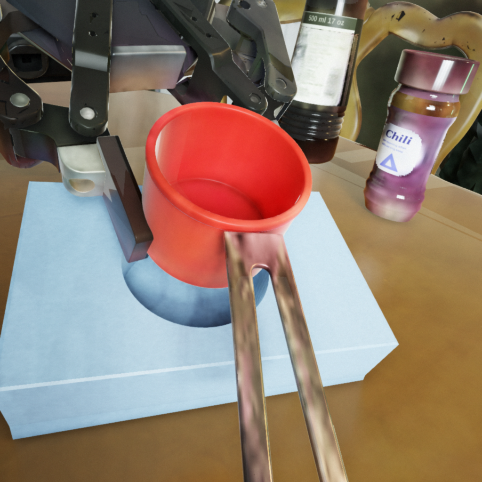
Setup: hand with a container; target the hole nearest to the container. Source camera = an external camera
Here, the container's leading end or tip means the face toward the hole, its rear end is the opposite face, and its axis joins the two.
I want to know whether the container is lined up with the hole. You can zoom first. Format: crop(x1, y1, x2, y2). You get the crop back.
crop(10, 80, 300, 370)
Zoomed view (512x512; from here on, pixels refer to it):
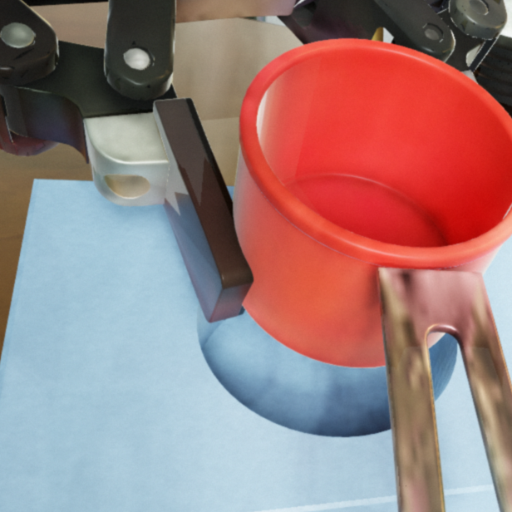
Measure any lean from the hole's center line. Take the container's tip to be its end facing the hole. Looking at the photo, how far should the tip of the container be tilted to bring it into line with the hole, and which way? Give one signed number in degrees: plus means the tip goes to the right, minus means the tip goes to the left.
4°
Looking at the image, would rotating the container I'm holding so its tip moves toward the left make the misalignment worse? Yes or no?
Yes
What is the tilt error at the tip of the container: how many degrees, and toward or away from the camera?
7° away from the camera
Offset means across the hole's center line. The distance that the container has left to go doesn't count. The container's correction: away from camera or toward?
Toward the camera.
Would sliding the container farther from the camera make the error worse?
Yes
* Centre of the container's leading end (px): [349, 262]
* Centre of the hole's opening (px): [332, 321]
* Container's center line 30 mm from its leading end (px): [385, 162]
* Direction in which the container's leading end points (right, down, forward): [-0.28, 0.55, 0.78]
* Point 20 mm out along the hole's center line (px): [349, 254]
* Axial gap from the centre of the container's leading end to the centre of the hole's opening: 9.9 mm
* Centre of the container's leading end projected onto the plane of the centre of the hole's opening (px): [341, 294]
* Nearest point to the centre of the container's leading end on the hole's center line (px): [340, 289]
